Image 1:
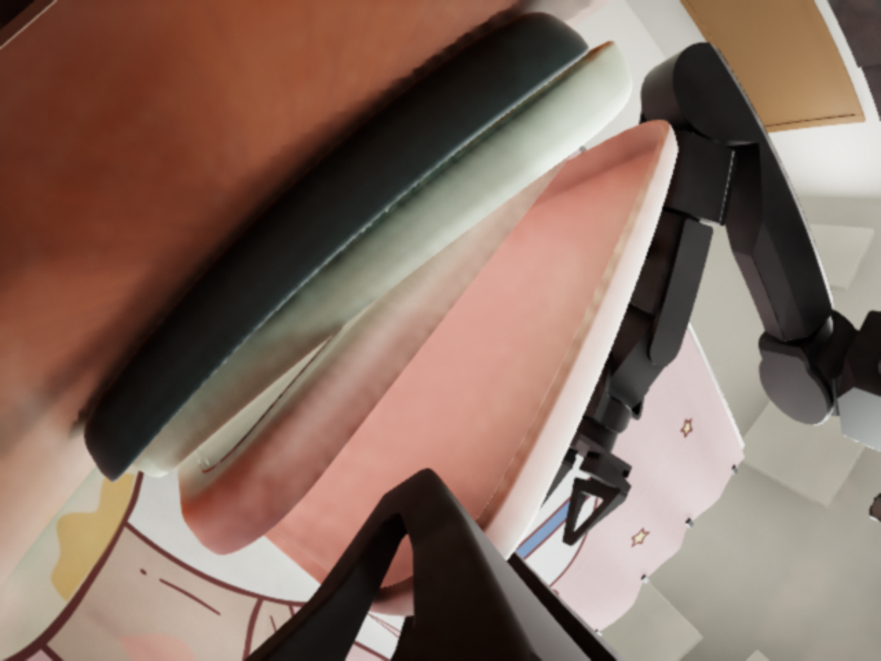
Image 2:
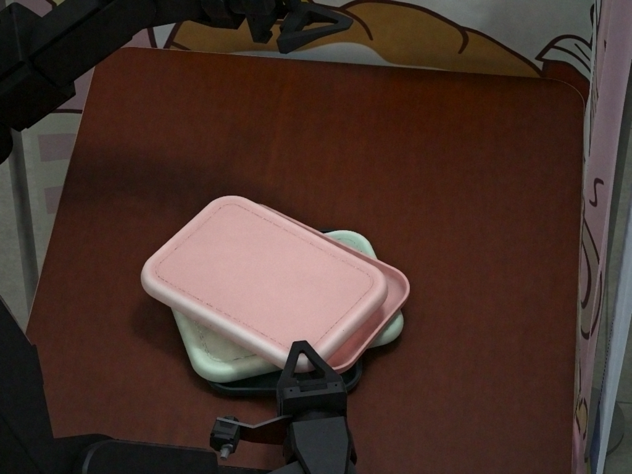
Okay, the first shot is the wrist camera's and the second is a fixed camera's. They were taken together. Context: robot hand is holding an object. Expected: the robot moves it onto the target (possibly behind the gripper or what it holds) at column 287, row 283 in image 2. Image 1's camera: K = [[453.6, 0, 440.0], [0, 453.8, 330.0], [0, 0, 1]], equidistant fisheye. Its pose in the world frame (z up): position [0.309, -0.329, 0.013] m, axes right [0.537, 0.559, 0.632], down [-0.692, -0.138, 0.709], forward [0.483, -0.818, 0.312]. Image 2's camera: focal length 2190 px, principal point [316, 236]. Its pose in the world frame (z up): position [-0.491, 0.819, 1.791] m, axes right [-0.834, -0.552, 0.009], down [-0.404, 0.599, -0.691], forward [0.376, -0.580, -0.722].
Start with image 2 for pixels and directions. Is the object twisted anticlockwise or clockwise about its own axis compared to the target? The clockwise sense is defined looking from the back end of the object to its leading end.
Clockwise

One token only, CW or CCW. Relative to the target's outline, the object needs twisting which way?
CCW

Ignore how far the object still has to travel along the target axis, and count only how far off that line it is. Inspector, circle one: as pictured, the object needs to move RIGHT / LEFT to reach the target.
Right

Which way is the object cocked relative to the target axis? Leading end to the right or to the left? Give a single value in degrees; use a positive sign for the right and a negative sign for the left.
1

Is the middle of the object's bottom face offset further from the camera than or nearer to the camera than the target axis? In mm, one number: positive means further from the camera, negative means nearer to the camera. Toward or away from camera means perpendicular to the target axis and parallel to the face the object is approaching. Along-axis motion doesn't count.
-18.5

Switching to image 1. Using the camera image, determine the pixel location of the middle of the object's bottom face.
[454, 297]

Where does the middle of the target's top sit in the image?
[378, 295]

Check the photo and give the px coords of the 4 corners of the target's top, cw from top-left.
[425, 214], [613, 103], [226, 596], [187, 472]

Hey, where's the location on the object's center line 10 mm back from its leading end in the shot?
[469, 314]

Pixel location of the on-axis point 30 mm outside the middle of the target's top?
[421, 342]

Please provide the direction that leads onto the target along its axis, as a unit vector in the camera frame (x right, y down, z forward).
[-0.63, -0.71, -0.31]

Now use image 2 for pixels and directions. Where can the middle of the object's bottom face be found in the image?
[264, 284]

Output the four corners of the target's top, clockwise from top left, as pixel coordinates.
[242, 193], [422, 280], [336, 380], [152, 286]

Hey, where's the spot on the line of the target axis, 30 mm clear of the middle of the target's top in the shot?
[287, 264]

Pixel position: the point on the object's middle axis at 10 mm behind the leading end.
[264, 278]

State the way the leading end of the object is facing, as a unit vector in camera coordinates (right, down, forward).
[0.00, 0.69, 0.72]

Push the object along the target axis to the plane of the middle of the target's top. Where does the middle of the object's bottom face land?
[264, 296]

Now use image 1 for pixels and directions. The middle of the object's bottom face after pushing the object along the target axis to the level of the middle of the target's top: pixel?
[426, 264]

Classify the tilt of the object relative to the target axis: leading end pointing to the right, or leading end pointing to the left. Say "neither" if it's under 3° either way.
neither
